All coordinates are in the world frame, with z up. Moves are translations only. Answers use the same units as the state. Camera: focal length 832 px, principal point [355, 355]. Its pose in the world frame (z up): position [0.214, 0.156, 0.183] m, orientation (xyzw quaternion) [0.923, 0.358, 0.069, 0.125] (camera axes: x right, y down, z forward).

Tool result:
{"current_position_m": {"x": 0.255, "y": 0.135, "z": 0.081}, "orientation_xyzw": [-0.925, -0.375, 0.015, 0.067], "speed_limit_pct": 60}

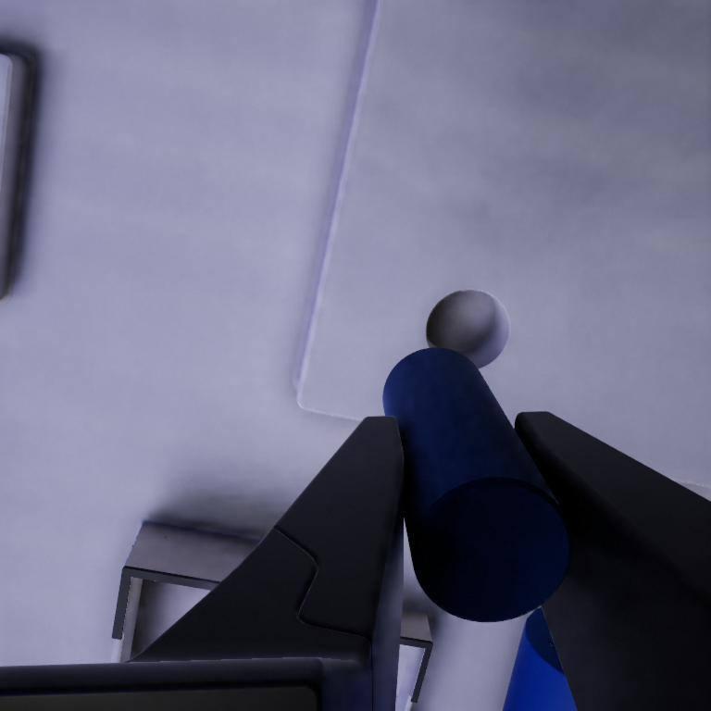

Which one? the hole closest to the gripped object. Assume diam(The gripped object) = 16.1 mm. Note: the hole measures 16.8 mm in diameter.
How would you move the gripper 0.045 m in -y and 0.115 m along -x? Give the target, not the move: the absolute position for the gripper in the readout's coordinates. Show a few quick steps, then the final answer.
Now at {"x": 0.255, "y": 0.135, "z": 0.081}
Move by {"x": -0.115, "y": -0.045, "z": 0.000}
x: 0.255 - 0.115 = 0.140
y: 0.135 - 0.045 = 0.090
z: 0.081 + 0.000 = 0.081
Answer: {"x": 0.140, "y": 0.090, "z": 0.081}
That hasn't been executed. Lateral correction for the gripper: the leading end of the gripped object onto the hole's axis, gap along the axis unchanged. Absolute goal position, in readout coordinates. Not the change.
{"x": 0.264, "y": 0.143, "z": 0.081}
